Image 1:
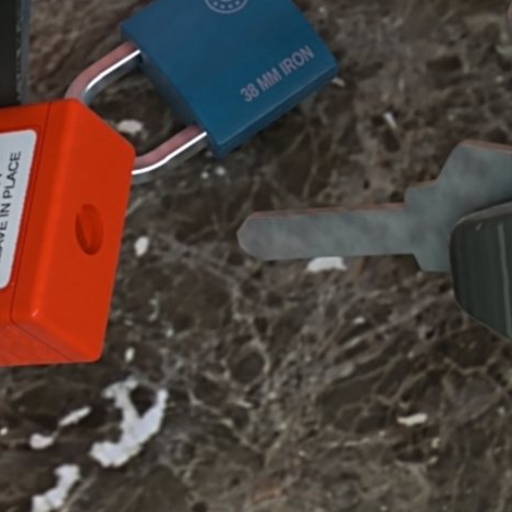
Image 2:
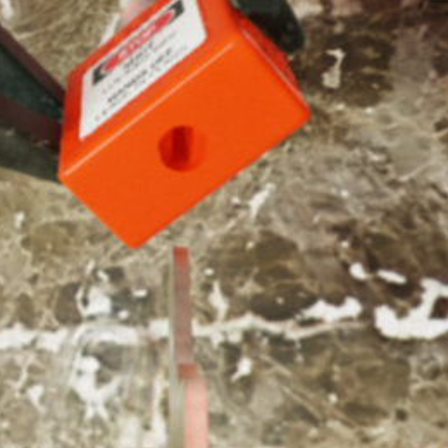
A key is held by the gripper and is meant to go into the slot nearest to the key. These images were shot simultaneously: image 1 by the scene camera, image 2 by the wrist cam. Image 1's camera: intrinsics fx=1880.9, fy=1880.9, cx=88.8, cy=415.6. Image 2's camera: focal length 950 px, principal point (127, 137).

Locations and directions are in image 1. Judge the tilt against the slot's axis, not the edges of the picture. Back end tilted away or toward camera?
toward
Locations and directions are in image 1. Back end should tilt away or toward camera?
away
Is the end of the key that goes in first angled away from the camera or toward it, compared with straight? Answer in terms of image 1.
away
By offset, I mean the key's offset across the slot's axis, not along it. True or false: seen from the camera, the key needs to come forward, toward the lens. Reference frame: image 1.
False
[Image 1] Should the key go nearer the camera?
No
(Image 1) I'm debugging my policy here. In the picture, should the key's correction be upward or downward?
Upward
